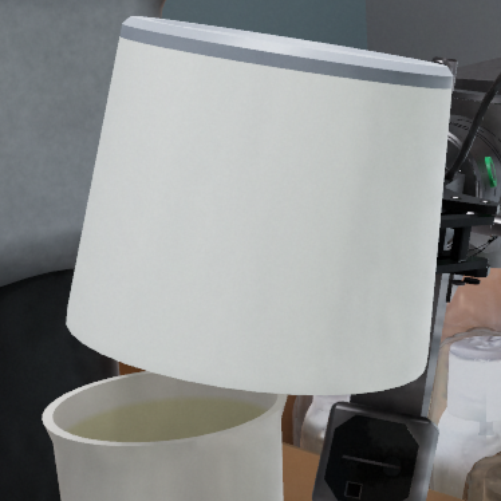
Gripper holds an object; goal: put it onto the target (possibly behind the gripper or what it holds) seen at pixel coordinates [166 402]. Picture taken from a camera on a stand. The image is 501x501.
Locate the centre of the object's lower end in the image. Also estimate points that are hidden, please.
(249, 336)
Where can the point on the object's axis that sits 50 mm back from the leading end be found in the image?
(277, 142)
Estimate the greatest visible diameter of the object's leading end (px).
362 px
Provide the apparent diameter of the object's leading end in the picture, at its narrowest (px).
95 px
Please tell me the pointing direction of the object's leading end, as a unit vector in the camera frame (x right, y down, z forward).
[-0.16, 0.97, 0.18]
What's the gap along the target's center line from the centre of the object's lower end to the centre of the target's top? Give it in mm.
17 mm
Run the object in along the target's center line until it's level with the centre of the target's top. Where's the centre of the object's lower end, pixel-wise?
(254, 399)
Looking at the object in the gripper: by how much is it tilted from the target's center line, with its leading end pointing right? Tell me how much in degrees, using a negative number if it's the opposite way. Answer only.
-11
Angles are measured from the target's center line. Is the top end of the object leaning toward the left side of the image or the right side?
Right side
